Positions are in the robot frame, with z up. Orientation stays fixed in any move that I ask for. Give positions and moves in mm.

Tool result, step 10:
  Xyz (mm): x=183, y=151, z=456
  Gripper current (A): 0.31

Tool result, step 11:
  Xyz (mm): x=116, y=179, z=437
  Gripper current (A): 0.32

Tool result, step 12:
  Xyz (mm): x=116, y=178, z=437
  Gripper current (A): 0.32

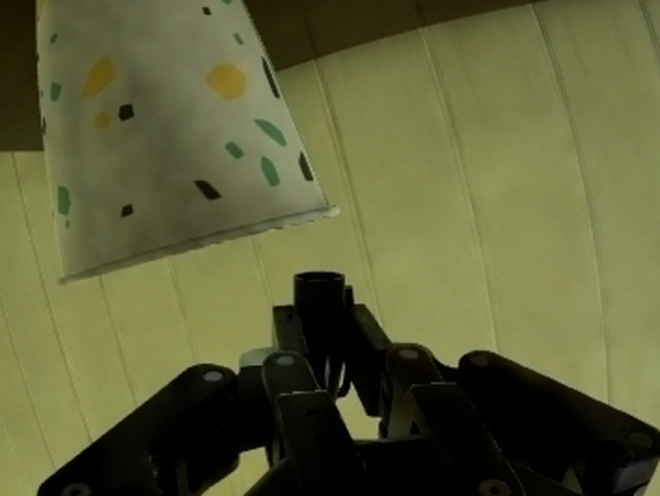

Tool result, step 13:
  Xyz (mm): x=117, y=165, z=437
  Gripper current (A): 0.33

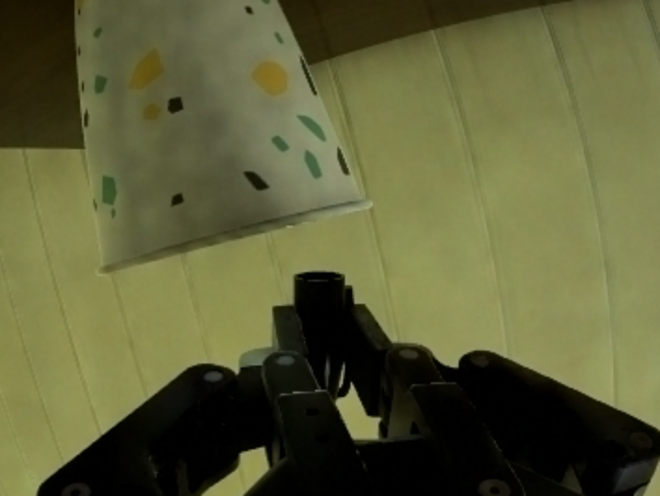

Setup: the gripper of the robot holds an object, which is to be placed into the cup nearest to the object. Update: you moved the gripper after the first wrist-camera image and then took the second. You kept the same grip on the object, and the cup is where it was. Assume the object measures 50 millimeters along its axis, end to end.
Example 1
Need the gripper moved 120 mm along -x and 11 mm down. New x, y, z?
x=-3, y=165, z=426

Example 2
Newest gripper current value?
0.33 A
